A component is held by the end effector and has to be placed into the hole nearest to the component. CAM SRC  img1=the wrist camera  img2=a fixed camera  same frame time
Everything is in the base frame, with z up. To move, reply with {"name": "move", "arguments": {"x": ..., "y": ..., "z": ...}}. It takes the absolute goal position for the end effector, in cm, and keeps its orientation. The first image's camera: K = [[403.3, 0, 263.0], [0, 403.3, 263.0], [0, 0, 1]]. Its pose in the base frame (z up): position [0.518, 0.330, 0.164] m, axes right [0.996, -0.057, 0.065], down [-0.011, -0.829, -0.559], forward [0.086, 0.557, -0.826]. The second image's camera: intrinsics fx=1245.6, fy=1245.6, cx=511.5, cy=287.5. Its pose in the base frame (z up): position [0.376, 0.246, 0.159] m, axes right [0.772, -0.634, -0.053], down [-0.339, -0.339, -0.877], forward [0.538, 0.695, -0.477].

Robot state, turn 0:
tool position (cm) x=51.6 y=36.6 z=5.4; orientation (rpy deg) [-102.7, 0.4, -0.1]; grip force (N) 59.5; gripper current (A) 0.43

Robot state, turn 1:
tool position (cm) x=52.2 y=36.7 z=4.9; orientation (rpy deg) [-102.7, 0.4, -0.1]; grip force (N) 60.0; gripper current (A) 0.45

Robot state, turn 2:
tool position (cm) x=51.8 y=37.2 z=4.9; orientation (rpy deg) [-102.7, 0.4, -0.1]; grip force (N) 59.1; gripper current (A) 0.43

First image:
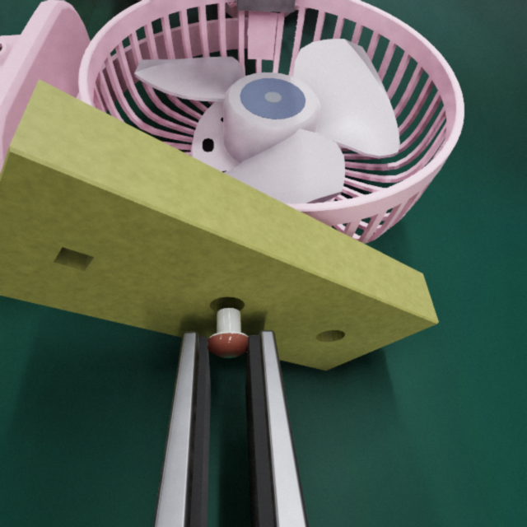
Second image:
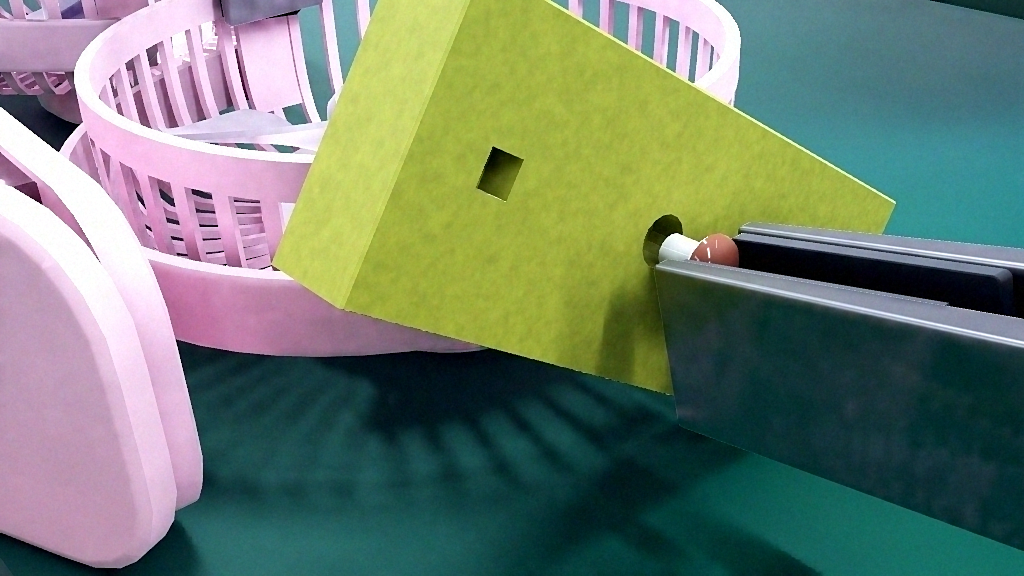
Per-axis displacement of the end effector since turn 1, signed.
x=-0.4 y=0.5 z=0.0
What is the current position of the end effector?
x=51.8 y=37.2 z=4.9
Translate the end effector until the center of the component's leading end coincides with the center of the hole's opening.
{"name": "move", "arguments": {"x": 51.8, "y": 37.4, "z": 5.1}}
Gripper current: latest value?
0.43 A
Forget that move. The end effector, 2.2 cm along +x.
{"name": "move", "arguments": {"x": 54.0, "y": 37.2, "z": 4.9}}
